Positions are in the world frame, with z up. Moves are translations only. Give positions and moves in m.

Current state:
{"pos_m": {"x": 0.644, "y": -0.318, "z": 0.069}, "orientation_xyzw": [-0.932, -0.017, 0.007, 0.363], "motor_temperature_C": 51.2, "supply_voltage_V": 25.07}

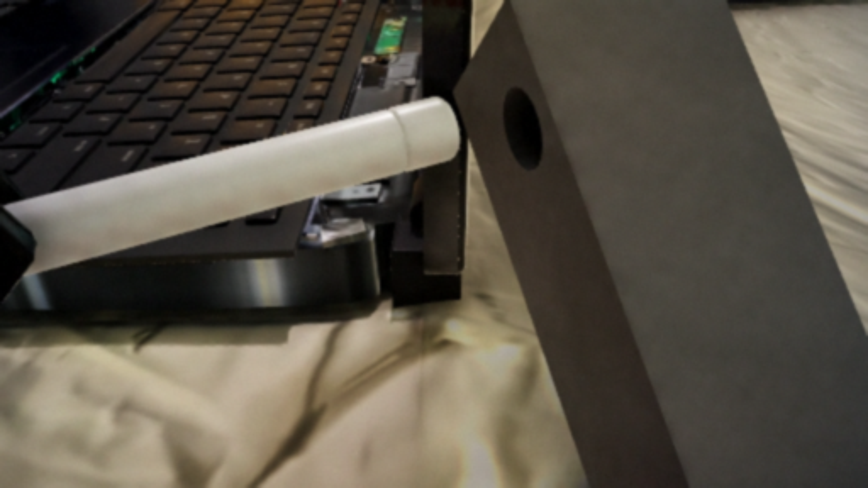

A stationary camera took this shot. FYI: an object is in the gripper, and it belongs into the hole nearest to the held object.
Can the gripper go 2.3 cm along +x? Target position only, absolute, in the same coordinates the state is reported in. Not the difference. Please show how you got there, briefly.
Now at {"x": 0.644, "y": -0.318, "z": 0.069}
Move by {"x": 0.023, "y": 0.000, "z": 0.000}
x: 0.644 + 0.023 = 0.667
y: -0.318 + 0.000 = -0.318
z: 0.069 + 0.000 = 0.069
Final answer: {"x": 0.667, "y": -0.318, "z": 0.069}
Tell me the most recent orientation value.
[-0.932, -0.017, 0.007, 0.363]
